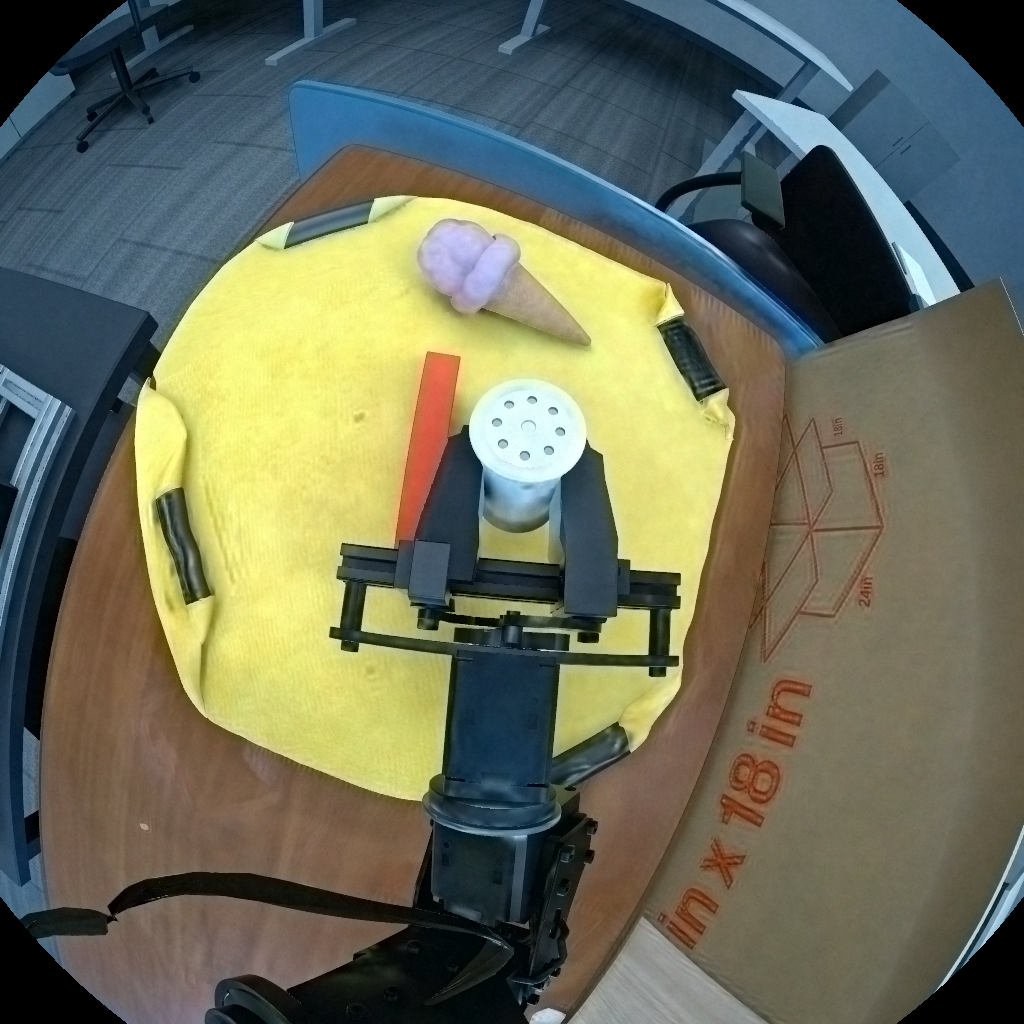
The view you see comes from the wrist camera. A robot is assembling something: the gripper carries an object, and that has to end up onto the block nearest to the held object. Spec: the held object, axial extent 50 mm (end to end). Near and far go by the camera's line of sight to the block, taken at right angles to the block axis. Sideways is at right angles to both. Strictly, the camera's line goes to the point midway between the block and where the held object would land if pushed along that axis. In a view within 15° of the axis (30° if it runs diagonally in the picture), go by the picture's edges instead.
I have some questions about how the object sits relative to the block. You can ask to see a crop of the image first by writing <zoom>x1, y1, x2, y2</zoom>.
<zoom>310, 330, 880, 900</zoom>
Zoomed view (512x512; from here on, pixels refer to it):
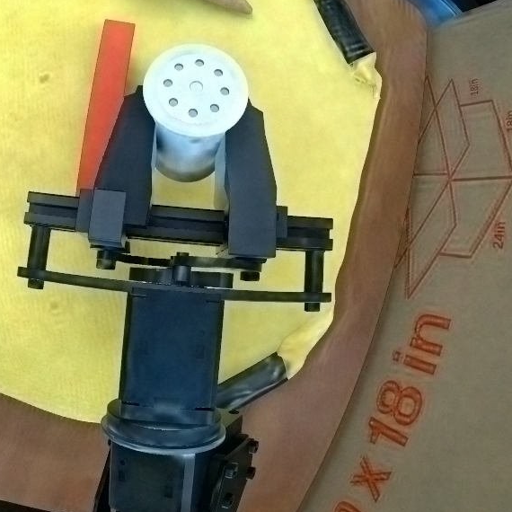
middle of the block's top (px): (104, 115)
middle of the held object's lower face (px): (186, 146)
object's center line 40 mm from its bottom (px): (193, 101)
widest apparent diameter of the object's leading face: 76 px
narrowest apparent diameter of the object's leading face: 71 px
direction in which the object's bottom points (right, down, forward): [-0.05, 0.29, 0.96]
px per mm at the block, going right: 2.5
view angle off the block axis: 16°
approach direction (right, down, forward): [-0.22, 0.16, 0.96]
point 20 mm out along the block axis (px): (106, 99)
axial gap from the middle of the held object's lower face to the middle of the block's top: 3.3 mm
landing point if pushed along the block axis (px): (184, 147)
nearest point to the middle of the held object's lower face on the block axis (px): (104, 113)
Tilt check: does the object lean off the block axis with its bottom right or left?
right
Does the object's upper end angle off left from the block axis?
yes
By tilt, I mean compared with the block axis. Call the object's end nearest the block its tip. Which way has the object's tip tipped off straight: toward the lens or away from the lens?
Toward the lens, by 2°.
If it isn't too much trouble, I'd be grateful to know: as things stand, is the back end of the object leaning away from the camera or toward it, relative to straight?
Away
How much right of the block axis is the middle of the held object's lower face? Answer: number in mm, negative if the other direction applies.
33.9
